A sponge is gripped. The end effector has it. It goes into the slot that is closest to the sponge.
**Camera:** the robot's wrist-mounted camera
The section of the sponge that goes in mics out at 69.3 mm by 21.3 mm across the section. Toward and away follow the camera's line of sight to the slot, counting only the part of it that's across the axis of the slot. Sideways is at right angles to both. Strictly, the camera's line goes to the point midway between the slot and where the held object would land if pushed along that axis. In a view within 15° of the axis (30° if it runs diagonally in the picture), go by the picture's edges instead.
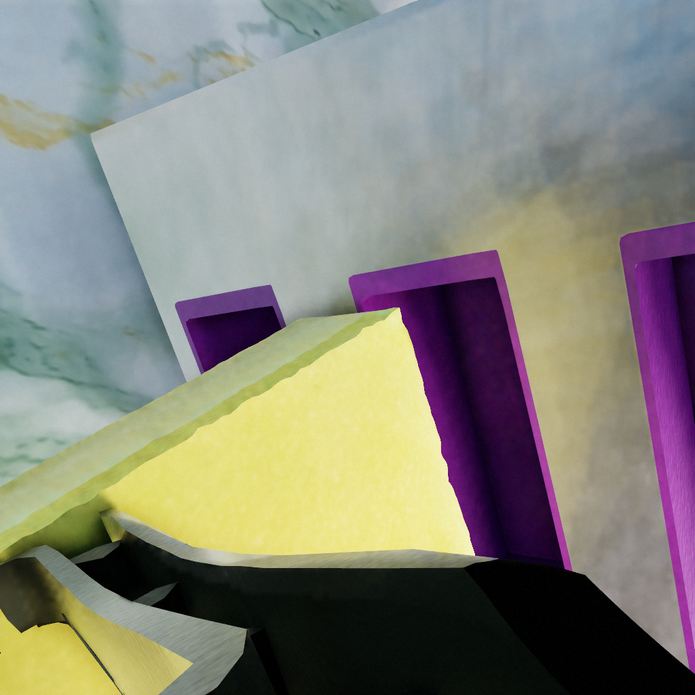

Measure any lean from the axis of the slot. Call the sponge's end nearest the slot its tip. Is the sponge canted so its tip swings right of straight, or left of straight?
Right
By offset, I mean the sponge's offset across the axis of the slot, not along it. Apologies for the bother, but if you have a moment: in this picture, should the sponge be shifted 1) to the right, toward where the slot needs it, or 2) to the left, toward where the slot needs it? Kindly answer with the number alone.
1
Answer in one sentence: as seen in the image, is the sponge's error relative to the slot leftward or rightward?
Its error is leftward.
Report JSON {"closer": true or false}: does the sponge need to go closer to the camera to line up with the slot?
{"closer": true}
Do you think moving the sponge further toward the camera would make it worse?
No
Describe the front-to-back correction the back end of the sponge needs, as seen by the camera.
Leaning toward the camera
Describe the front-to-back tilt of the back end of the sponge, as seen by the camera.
Leaning away from the camera
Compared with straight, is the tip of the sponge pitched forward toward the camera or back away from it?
The tip is pitched forward toward the camera.
